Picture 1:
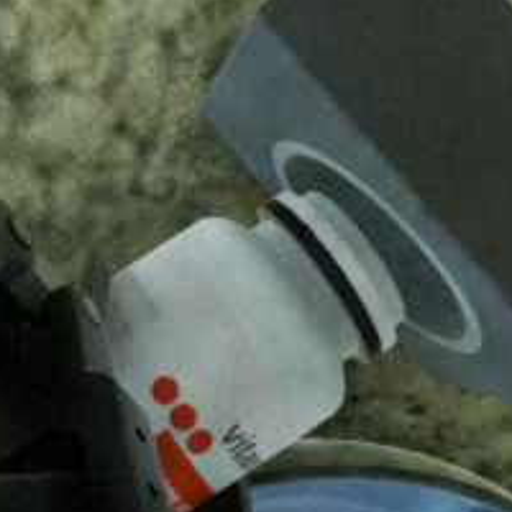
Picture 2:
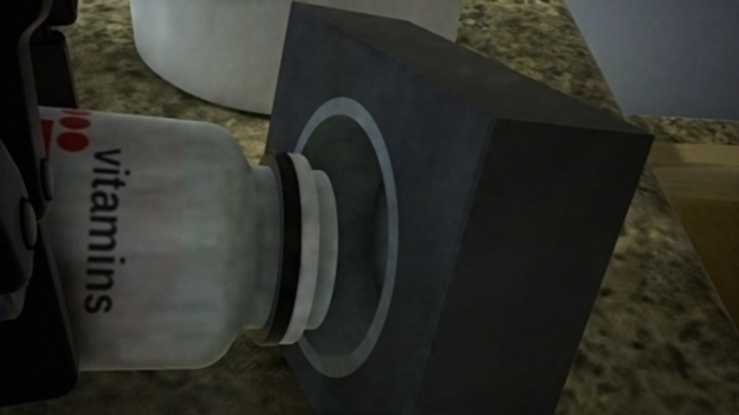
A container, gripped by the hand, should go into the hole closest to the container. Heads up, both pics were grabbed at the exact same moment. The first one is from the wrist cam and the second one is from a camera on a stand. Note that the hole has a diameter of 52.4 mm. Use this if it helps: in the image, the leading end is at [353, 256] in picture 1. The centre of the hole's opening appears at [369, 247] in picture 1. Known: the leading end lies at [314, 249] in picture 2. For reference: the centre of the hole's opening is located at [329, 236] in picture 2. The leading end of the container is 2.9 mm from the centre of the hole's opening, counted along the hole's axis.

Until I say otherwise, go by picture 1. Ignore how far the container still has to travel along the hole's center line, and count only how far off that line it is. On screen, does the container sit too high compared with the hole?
Yes
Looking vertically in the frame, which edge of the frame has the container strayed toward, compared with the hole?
The top edge
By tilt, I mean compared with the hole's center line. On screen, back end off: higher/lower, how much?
Higher, 8°
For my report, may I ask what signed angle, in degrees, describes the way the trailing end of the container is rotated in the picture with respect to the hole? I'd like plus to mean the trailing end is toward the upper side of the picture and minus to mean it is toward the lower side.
+8°
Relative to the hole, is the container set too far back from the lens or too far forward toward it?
Too far back from the lens, 3 mm.
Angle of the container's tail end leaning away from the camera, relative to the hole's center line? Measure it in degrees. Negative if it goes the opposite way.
1
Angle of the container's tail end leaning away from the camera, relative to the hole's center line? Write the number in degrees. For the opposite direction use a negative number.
1
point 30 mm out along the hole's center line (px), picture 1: [264, 341]
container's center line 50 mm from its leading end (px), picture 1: [162, 383]
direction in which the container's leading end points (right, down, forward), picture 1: [0.83, -0.55, 0.02]
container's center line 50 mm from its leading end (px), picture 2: [64, 238]
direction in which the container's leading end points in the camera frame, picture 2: [0.94, 0.06, 0.33]
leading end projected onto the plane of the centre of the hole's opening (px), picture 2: [326, 249]
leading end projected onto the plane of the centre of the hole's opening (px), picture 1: [363, 247]
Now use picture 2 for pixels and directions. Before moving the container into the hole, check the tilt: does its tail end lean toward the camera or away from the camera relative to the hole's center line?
away
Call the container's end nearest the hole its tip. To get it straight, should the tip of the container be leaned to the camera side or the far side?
Lean it 8° to the far side.
